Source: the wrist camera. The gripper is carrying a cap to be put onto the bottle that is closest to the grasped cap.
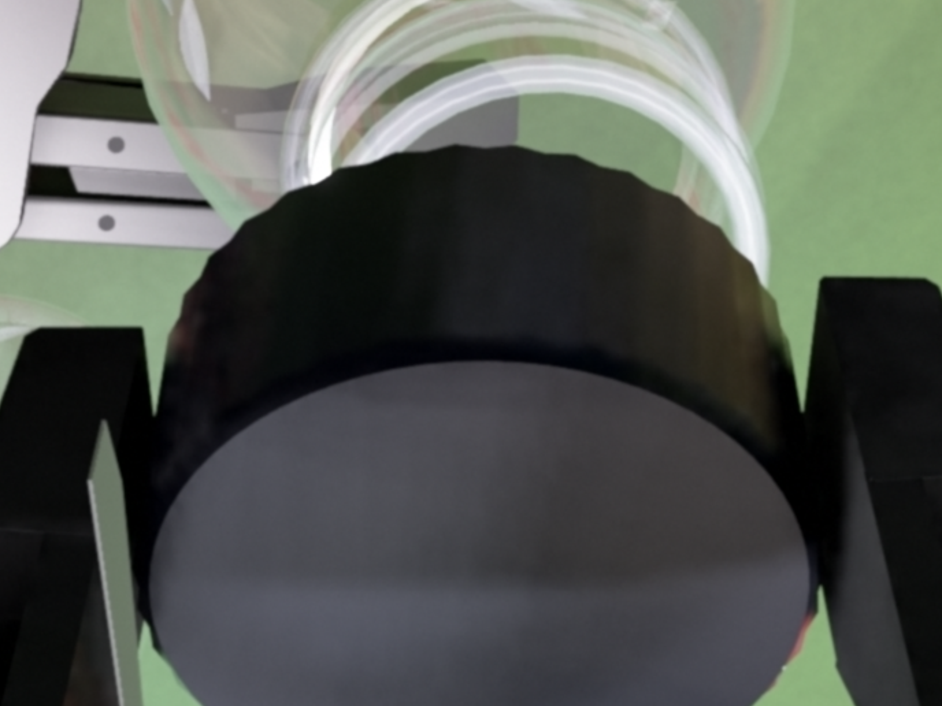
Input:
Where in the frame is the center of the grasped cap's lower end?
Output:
[479, 399]
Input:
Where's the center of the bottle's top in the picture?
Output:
[544, 284]
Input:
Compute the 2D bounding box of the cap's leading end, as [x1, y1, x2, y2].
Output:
[162, 144, 790, 608]
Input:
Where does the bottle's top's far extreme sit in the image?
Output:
[590, 476]
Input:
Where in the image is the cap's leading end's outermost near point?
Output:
[400, 150]
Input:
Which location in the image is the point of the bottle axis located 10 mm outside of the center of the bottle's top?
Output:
[563, 349]
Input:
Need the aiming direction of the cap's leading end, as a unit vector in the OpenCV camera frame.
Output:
[-0.02, -0.66, 0.75]
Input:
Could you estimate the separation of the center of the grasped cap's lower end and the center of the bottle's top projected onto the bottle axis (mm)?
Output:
16.2
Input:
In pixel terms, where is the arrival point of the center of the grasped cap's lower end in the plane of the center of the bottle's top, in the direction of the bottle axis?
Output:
[455, 288]
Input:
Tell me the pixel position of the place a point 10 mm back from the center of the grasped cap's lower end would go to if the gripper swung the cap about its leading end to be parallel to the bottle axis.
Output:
[496, 480]
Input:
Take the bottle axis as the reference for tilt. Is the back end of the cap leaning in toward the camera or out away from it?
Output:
away
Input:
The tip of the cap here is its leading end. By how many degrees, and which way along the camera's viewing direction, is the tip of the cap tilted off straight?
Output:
11.6° toward the camera
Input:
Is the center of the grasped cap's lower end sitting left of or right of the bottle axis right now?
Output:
left
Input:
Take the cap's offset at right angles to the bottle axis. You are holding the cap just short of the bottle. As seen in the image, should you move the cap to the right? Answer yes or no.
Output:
Yes
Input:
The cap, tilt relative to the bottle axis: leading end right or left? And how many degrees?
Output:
8.2° right
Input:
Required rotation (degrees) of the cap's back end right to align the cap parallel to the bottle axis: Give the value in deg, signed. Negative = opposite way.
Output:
+8.2
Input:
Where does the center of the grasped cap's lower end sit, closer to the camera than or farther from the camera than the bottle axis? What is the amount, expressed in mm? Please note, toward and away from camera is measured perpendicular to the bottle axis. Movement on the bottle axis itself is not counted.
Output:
1.4 mm closer
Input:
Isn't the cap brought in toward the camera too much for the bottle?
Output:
Yes
